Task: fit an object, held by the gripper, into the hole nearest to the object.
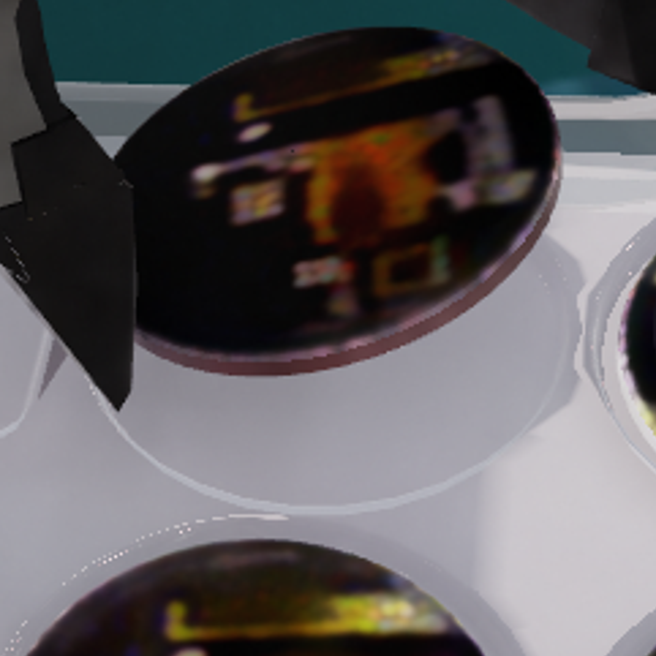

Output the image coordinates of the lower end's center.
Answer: [318, 205]
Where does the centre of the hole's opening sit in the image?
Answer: [323, 317]
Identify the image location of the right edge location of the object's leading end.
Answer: [563, 155]
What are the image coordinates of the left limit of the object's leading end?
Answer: [91, 251]
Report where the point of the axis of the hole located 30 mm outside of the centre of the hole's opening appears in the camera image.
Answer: [321, 79]
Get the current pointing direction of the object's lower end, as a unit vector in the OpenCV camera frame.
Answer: [0.32, 0.58, 0.75]
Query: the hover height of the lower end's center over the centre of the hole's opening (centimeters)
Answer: 1.49 cm
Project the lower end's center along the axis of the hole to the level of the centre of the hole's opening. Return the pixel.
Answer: [319, 315]
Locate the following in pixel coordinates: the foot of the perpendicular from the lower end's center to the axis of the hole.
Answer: [322, 207]
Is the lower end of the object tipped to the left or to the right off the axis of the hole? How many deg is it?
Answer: right, 12°
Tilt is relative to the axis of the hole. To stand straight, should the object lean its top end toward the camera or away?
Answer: toward
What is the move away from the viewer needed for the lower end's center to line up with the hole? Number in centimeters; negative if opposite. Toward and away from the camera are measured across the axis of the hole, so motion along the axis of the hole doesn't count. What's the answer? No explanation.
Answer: -0.03
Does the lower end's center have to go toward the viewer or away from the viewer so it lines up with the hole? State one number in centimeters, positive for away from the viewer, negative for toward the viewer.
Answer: -0.03
